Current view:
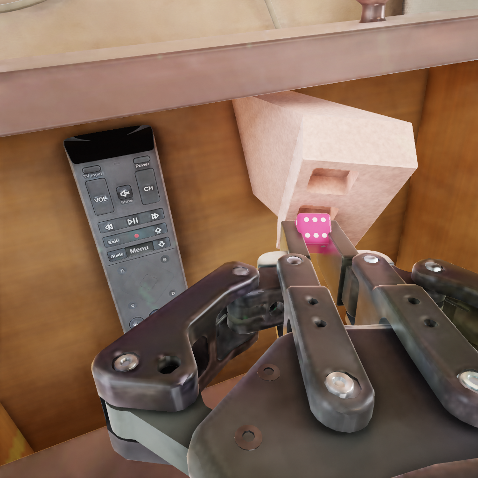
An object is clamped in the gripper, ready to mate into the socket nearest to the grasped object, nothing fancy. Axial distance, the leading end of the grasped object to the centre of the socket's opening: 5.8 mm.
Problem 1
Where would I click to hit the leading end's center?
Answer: (310, 218)
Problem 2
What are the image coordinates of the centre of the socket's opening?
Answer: (316, 215)
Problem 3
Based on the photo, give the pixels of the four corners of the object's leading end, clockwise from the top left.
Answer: (297, 211), (330, 212), (322, 225), (292, 224)
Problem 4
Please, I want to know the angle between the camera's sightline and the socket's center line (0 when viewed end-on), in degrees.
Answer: 61.7°
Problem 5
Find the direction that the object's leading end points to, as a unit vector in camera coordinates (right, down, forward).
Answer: [0.00, -0.94, 0.35]
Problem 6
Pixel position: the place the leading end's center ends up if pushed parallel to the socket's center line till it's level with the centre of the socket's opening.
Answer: (310, 207)
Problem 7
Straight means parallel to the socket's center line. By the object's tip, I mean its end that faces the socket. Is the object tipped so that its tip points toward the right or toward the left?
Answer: Its tip points toward the left.
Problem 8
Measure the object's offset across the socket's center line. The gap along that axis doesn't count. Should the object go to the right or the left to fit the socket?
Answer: It should go to the right.
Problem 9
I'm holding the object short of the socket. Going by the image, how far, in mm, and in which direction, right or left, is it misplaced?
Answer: 2.4 mm, left
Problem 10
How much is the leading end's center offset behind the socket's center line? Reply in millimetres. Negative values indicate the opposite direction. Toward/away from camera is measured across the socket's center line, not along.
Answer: -7.9
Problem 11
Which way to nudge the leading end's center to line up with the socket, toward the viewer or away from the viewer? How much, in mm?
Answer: Away, 7.9 mm
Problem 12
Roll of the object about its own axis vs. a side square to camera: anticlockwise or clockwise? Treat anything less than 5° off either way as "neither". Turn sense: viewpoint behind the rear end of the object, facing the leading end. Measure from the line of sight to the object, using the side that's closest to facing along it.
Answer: Clockwise
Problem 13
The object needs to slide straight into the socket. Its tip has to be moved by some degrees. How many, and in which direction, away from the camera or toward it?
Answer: 4.3 degrees, away from the camera.
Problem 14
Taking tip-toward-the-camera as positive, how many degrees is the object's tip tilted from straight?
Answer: 4.3 degrees
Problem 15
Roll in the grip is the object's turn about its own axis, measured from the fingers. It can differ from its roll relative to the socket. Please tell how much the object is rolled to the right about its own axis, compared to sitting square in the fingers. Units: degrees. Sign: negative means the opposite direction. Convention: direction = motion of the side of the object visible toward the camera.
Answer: 2.0
